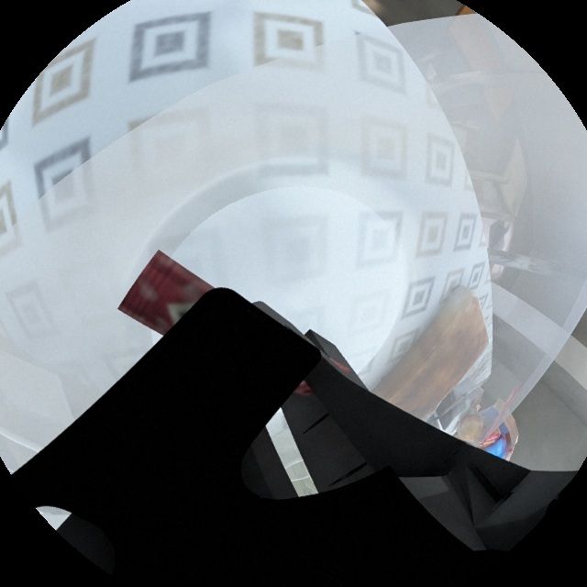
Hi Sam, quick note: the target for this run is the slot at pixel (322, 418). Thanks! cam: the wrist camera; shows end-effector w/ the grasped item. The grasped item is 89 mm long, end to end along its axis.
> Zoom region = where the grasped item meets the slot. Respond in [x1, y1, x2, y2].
[10, 220, 360, 570]
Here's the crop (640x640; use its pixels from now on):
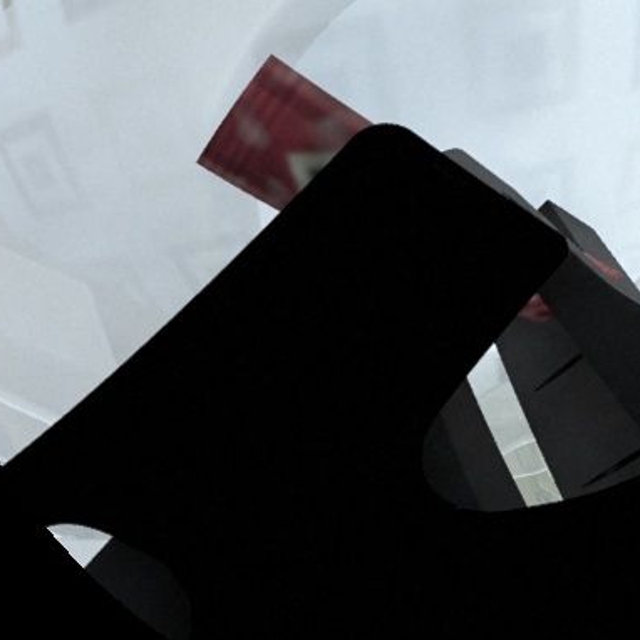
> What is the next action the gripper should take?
Shift the grasped item 16.4 mm toward the bottom of the picture. Then guide it straight in.
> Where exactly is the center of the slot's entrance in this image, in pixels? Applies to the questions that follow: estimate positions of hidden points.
(570, 363)
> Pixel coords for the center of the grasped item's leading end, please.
(580, 300)
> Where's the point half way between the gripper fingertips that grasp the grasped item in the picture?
(435, 233)
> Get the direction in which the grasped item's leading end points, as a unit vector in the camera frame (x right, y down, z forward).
[0.66, 0.51, 0.55]
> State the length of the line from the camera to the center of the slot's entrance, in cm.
11.3 cm
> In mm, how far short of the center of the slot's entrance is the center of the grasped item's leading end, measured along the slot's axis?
4.7 mm
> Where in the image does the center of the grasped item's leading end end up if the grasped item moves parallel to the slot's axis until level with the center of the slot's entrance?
(590, 304)
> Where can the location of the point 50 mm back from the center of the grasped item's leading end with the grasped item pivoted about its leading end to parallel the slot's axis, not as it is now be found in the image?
(420, 229)
